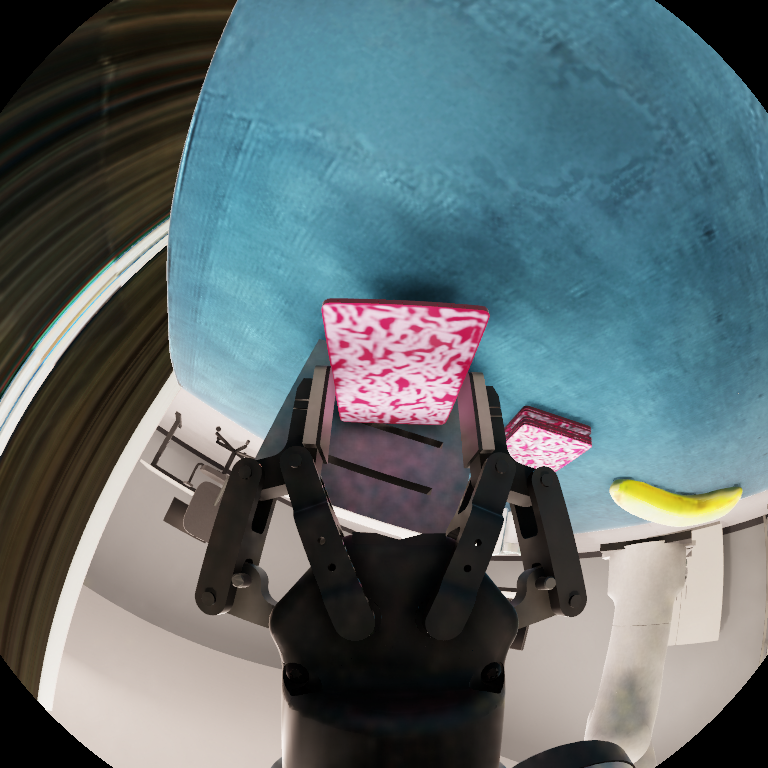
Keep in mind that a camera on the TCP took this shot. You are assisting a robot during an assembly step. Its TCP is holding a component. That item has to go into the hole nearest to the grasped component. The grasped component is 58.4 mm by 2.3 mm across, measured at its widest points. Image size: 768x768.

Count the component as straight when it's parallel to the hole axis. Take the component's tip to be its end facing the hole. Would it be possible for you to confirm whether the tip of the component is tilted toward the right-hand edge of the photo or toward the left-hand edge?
It is tilted toward the right-hand edge.
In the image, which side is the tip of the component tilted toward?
Right
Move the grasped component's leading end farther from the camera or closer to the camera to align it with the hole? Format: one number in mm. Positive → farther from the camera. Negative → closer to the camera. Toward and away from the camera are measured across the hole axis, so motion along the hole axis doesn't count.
-2.7
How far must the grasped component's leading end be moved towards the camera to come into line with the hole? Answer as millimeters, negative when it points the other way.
2.7
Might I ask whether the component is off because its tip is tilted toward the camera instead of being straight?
No
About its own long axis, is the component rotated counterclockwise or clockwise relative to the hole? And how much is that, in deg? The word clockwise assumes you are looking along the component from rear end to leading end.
Counterclockwise, 15.7 degrees
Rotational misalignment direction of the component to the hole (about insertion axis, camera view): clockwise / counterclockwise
counterclockwise
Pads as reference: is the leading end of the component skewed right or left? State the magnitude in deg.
Right, 0.1 degrees
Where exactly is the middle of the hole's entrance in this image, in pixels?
(392, 429)
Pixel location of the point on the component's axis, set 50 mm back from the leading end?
(399, 369)
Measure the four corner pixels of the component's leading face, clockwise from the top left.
(342, 418), (443, 421), (443, 424), (341, 421)
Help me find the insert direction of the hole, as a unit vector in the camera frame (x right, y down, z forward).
[-0.11, 0.55, 0.82]
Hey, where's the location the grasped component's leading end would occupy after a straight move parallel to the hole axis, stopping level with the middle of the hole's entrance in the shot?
(392, 425)
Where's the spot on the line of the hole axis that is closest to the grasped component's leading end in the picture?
(393, 426)
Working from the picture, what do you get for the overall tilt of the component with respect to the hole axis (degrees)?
4.7 degrees
